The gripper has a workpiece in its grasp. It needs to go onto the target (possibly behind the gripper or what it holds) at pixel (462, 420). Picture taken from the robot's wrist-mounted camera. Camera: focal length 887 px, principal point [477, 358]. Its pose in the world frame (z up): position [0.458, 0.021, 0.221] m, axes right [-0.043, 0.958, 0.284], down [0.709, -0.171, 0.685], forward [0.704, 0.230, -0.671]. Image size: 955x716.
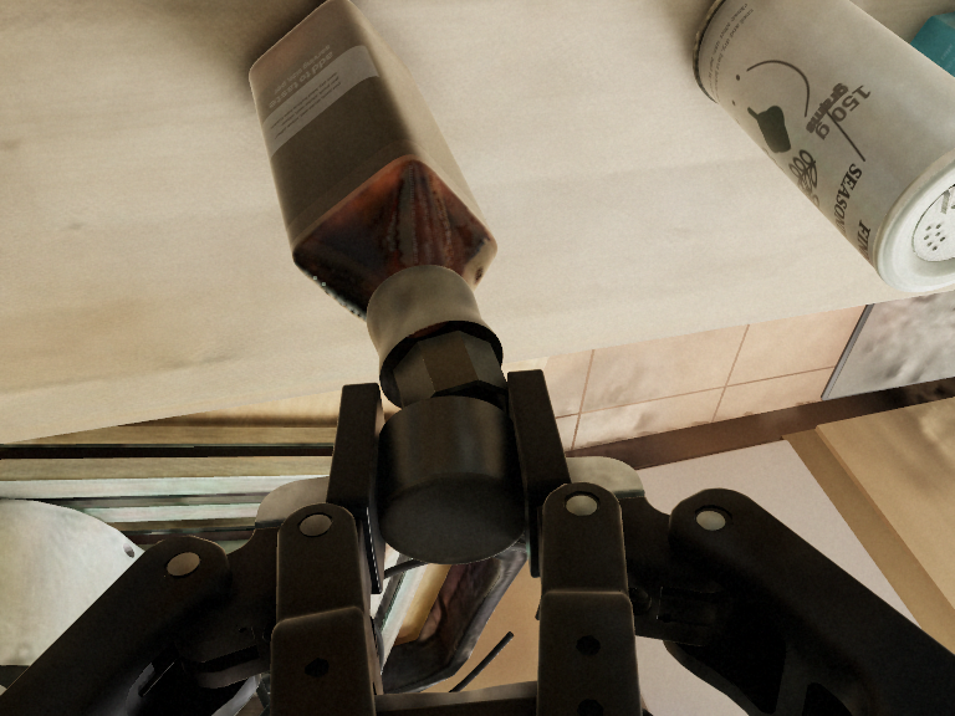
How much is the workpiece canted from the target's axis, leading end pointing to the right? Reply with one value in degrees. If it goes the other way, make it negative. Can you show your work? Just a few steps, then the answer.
Leading end at [448, 443]
10 mm back along its center line: [451, 486]
If it were straight, that would be at [463, 485]
The difference has a component of 11.6 px to the left
At about 5.53 px/mm, that's 11.6 / 5.53 = 2.1 mm
Its tail end leans asin(2.1 / 10) = 12° that way, so its leading end points to the right
Answer: 12
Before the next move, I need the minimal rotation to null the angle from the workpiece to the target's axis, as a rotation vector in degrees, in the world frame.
[-12, 0, 0]
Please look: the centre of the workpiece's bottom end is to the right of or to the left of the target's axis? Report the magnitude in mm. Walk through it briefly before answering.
Leading end at [448, 443], target at [462, 420]
Gap along the axis ≈ 6.4 mm
Pushed straight on, it lands at [440, 419]
Its miss has a component of 20.8 px to the left
Scale that way ≈ 5.13 px/mm
Offset = 20.8 / 5.13 = 4.1 mm
Answer: Left, 4.1 mm
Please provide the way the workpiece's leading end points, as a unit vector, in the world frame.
[0.00, 0.22, -0.98]
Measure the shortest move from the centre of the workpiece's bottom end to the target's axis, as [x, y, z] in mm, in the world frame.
[1.7, 4.6, 0.0]
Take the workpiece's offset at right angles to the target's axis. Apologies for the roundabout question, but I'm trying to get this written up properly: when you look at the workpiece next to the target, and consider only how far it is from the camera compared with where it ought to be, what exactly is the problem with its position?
It's too close to the camera
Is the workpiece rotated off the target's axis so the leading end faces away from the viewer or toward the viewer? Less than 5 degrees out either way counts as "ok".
ok
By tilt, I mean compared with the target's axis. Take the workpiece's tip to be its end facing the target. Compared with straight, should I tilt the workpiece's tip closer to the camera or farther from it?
Closer to the camera.
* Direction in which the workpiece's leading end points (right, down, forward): [-0.07, -0.70, 0.71]
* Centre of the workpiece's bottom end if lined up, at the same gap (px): [471, 444]
